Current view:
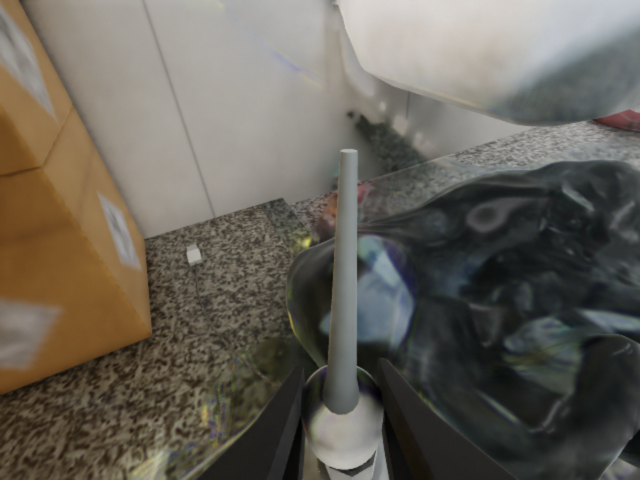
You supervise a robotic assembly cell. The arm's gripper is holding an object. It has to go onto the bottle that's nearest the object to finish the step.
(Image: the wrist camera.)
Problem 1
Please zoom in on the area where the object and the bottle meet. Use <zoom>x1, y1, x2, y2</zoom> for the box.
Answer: <zoom>230, 240, 470, 480</zoom>
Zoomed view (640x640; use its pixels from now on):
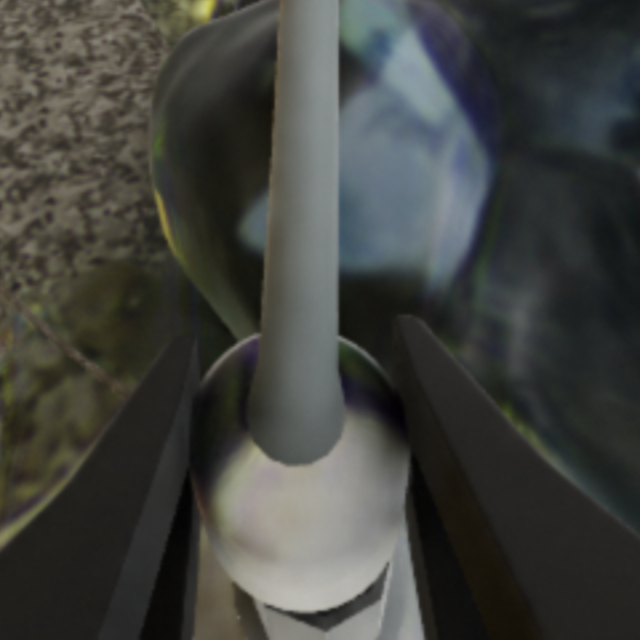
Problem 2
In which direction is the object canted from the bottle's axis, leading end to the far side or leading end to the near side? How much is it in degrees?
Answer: 3° to the far side
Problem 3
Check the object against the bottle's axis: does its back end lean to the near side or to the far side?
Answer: Near side
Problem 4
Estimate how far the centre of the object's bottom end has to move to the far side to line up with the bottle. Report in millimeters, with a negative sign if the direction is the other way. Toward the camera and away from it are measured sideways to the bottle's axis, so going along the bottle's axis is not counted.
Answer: -2.5
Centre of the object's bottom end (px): [301, 492]
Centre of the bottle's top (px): [317, 538]
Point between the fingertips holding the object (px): [294, 366]
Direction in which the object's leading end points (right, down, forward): [0.07, 0.74, 0.66]
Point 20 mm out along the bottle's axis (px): [314, 470]
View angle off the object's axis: 19°
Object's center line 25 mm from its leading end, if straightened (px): [295, 394]
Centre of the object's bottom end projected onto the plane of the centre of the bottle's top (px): [302, 517]
